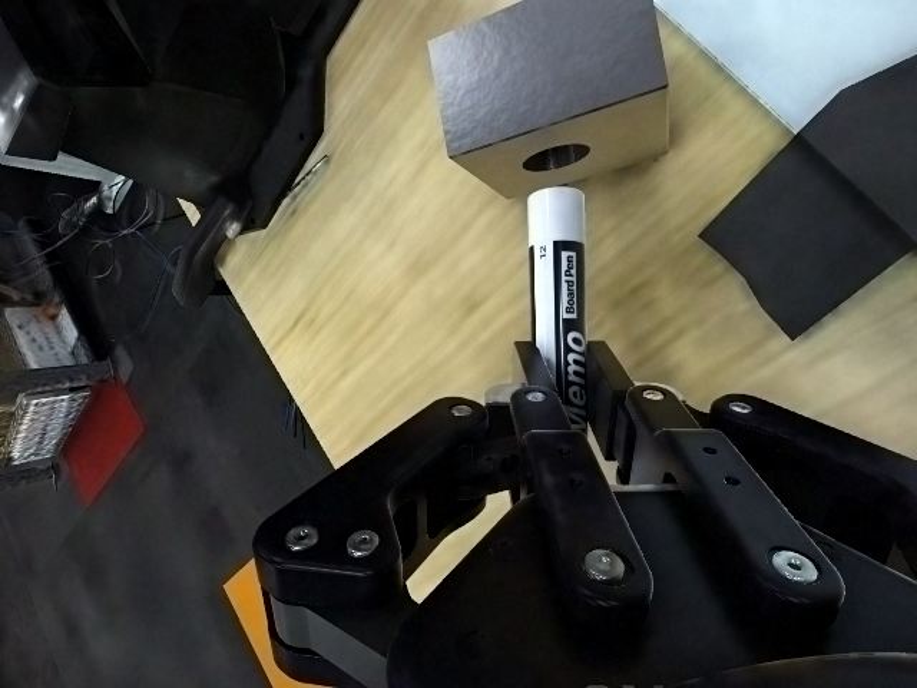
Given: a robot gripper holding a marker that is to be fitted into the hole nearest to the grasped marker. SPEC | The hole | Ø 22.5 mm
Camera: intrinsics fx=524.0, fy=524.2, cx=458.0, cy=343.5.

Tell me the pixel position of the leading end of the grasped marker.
(555, 196)
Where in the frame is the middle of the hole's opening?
(555, 158)
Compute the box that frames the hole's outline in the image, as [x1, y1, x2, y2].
[522, 143, 590, 171]
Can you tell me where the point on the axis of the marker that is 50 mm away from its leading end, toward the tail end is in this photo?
(558, 349)
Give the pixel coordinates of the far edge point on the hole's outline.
(557, 168)
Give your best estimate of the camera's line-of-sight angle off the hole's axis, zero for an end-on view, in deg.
72 deg
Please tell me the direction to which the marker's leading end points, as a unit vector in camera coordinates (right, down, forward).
[0.00, -1.00, 0.10]
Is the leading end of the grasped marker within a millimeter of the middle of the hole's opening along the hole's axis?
No
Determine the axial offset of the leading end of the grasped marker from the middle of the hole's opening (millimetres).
13.4 mm
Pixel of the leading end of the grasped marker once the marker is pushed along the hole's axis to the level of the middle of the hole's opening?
(548, 156)
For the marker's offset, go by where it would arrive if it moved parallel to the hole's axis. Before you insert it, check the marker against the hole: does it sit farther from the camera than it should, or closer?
Closer
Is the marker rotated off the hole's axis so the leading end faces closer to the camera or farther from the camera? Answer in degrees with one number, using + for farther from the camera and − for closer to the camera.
7
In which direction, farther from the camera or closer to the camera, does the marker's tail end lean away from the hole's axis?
Closer
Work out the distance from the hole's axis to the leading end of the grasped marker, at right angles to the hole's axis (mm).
4.7 mm
